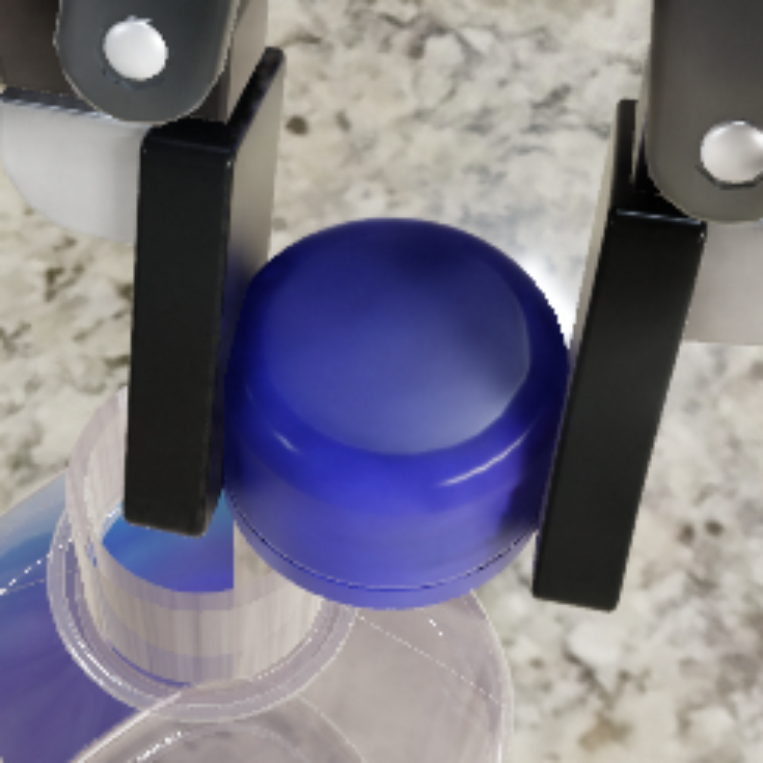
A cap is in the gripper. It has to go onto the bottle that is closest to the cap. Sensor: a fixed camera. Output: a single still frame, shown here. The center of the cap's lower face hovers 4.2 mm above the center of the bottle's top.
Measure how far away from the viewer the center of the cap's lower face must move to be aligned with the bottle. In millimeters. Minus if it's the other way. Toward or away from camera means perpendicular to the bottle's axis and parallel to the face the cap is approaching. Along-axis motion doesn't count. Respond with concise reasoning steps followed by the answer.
Bottom at [384, 462], bottle at [201, 484]
Gap along the axis ≈ 4.2 mm
Pushed straight on, it lands at [381, 481]
Its miss has a component of 13.8 px away from the viewer
Scale that way ≈ 9.77 px/mm
Offset = 13.8 / 9.77 = 1.4 mm
Final answer: -1.4
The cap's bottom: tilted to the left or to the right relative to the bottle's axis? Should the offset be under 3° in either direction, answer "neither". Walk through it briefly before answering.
Bottom at [384, 462]
10 mm back along its center line: [389, 404]
If it were straight, that would be at [393, 411]
The difference has a component of 3.6 px to the left
At about 11.69 px/mm, that's 3.6 / 11.69 = 0.3 mm
Its top leans asin(0.3 / 10) = 2° that way, so its bottom points to the right
Final answer: neither
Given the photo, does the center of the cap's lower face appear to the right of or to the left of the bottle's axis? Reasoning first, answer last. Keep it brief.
Bottom at [384, 462], bottle at [201, 484]
Gap along the axis ≈ 4.2 mm
Pushed straight on, it lands at [381, 481]
Its miss has a component of 179.7 px to the right
Scale that way ≈ 10.79 px/mm
Offset = 179.7 / 10.79 = 16.7 mm
Final answer: right
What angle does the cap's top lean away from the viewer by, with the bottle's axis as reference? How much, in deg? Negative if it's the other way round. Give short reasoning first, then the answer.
If it were straight, the cap would be seen about 26° from end-on
It's seen about 30° from end-on
Its top leans 30 - 26 = 4° away from the viewer, so its bottom points toward the viewer
Final answer: +4
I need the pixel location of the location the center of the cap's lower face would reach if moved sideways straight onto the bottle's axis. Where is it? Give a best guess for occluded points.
[200, 464]
